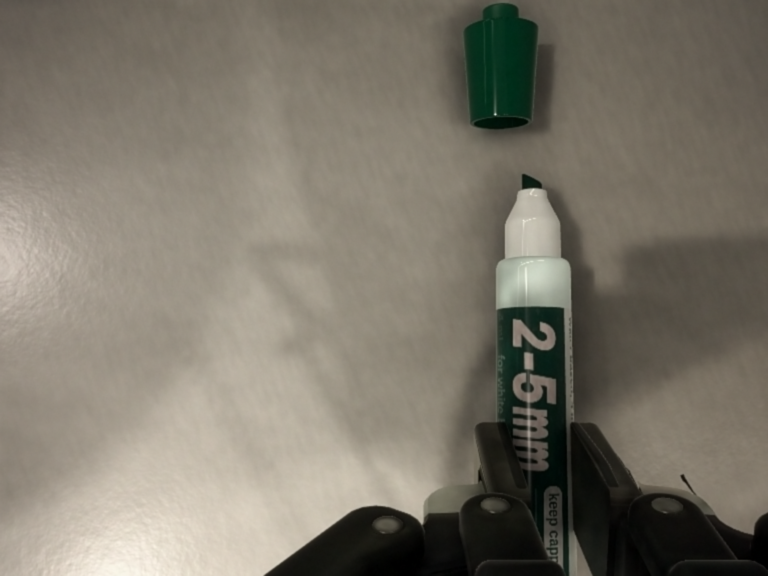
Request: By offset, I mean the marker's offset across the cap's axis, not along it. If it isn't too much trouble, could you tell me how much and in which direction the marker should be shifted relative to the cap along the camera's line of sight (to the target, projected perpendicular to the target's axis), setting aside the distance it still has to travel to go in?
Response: 3 mm away from the camera
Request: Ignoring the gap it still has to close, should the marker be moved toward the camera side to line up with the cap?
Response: No
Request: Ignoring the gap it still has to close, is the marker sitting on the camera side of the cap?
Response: Yes
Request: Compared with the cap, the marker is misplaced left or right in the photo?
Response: Right
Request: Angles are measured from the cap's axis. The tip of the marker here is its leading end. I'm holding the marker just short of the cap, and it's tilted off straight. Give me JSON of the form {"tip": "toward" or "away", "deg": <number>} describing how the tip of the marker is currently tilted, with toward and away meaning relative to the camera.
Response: {"tip": "away", "deg": 7.5}
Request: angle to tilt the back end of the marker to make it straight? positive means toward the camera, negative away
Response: -7.5°
